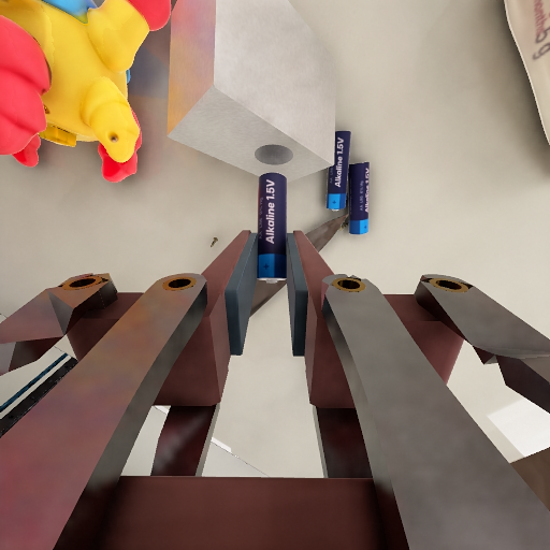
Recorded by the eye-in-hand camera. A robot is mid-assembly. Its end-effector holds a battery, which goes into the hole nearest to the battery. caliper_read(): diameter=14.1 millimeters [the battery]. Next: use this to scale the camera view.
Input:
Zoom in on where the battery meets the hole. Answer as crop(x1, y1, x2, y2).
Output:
crop(200, 110, 380, 290)
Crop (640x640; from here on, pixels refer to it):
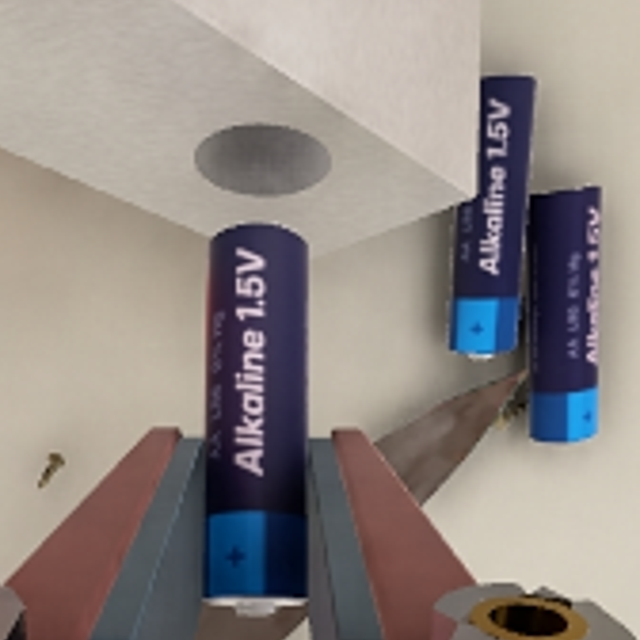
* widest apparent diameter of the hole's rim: 138 px
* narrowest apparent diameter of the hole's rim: 72 px
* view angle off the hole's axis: 62°
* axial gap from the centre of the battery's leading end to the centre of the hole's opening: 11 mm
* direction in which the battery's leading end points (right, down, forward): [0.01, -0.99, 0.12]
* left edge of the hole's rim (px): [193, 160]
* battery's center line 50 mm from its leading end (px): [255, 611]
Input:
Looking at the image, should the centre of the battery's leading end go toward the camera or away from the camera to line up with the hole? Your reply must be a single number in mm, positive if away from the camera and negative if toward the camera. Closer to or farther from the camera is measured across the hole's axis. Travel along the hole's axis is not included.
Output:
-1
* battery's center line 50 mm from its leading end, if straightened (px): [248, 612]
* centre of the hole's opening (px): [262, 163]
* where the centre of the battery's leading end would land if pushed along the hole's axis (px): [260, 168]
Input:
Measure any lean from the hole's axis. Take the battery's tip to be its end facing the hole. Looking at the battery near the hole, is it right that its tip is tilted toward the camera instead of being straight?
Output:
No
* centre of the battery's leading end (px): [257, 248]
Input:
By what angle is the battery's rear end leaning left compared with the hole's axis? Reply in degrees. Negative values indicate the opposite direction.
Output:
-1
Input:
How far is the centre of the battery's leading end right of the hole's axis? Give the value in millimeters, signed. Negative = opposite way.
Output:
0
